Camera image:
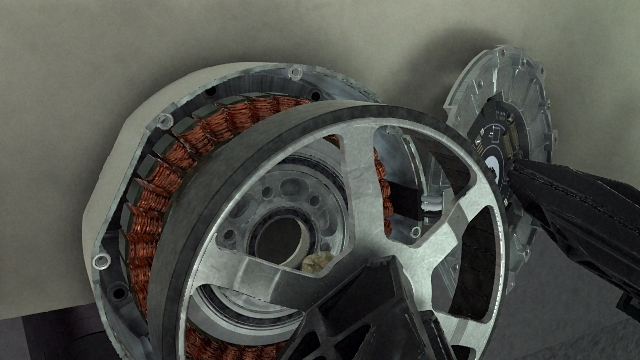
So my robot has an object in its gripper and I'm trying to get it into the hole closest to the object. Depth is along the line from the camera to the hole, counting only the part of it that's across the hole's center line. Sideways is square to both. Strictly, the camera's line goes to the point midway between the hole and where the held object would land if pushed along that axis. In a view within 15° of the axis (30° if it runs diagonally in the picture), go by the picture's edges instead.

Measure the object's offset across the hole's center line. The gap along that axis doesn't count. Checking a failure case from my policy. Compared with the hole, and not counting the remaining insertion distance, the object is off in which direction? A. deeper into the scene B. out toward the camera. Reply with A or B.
A
